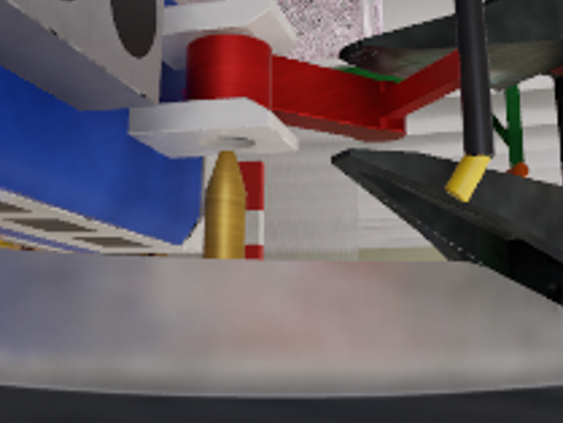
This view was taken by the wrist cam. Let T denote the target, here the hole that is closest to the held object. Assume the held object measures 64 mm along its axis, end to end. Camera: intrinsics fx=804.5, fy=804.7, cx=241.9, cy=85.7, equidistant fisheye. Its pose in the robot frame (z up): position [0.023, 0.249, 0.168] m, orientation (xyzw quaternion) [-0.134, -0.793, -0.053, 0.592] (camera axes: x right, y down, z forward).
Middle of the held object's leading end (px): (227, 152)
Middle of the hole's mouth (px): (227, 142)
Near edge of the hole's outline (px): (228, 136)
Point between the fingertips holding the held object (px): (215, 417)
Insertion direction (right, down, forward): [0.04, -0.95, 0.30]
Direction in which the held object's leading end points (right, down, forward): [0.03, -0.96, 0.27]
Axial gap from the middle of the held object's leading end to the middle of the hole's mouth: 3.0 mm
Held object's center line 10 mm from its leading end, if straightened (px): (224, 202)
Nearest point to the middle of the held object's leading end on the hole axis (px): (227, 156)
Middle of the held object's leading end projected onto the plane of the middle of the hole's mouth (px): (227, 137)

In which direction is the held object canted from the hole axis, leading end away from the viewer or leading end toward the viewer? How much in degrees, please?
2° toward

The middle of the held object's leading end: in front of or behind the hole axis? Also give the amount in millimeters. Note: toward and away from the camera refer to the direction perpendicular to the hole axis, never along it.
Can't tell exactly from this view: probably between 12.0 mm in front and 1.0 mm in front. I'd look again from closer, or from another side.

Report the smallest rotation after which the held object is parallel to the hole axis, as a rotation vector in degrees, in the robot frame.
[0, 0, -2]

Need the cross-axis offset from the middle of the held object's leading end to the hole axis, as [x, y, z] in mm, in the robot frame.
[-3.0, 2.0, -1.2]
